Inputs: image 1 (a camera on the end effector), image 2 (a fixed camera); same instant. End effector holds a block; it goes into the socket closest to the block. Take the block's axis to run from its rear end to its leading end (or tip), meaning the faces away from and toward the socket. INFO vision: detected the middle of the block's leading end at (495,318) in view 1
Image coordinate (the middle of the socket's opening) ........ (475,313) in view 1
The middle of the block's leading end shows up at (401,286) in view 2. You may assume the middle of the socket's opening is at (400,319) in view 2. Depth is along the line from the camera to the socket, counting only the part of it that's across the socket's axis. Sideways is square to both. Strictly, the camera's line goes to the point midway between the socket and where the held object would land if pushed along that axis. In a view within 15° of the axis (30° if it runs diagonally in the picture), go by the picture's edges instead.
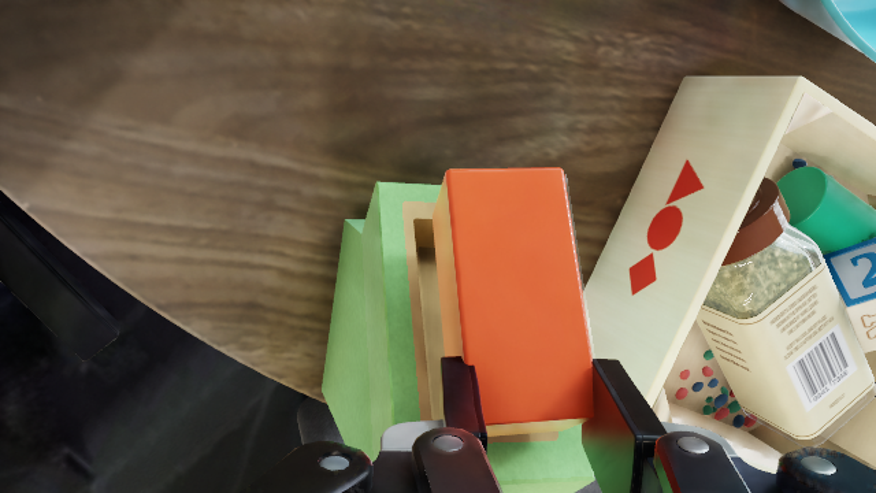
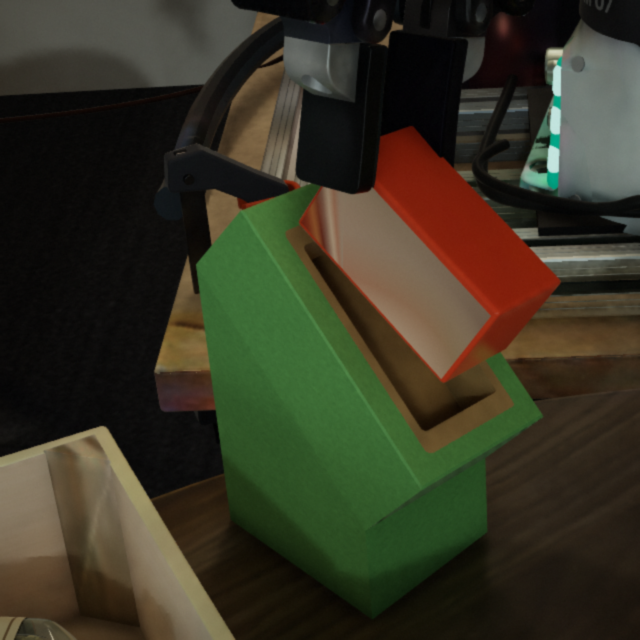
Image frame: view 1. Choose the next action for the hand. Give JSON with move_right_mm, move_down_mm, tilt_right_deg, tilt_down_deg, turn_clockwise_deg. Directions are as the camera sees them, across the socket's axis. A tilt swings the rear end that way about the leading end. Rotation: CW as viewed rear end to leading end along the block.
{"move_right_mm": -2.5, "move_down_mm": -5.9, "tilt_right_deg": 4, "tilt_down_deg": -11, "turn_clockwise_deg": 2}

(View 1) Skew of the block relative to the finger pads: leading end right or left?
left
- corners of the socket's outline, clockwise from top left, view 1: (413,218), (512,222), (545,418), (432,421)
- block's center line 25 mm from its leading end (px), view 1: (519,292)
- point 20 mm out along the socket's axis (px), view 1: (497,279)
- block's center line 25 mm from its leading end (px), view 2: (444,225)
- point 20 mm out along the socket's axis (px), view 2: (438,285)
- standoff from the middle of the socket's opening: 9.8 mm
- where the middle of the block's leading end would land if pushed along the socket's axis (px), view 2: (383,303)
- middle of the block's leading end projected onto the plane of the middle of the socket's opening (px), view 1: (485,333)
